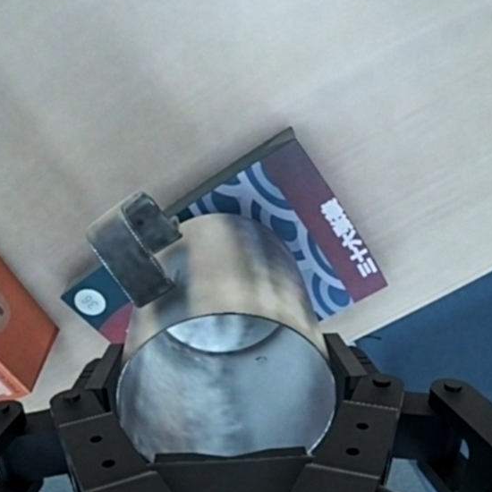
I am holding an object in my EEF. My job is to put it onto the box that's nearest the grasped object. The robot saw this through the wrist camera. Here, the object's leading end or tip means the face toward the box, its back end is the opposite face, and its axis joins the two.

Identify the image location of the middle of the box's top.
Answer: (223, 290)
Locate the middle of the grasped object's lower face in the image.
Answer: (221, 289)
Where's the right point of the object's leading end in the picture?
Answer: (298, 287)
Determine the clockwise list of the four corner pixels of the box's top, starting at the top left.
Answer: (58, 298), (299, 133), (389, 286), (171, 396)
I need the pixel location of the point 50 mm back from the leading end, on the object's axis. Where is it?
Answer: (224, 351)
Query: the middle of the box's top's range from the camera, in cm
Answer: 22.4 cm
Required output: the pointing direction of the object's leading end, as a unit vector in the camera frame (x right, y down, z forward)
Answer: [0.00, -0.50, 0.87]
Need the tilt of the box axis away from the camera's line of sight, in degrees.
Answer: 35.9°
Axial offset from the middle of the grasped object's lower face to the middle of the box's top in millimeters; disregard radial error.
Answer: 24.9 mm
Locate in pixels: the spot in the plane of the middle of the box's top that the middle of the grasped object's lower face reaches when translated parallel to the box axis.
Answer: (220, 258)
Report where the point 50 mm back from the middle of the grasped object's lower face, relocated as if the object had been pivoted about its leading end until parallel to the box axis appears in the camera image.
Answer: (222, 373)
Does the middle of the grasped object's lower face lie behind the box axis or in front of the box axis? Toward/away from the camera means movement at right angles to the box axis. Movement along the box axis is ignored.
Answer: In front
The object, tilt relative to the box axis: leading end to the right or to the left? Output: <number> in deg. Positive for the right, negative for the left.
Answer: -0.9
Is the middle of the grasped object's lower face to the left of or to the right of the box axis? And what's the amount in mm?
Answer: Left, 0.9 mm
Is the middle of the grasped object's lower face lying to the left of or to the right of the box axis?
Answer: Left
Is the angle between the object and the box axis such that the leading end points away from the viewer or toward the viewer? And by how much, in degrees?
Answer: Away, 11.0°
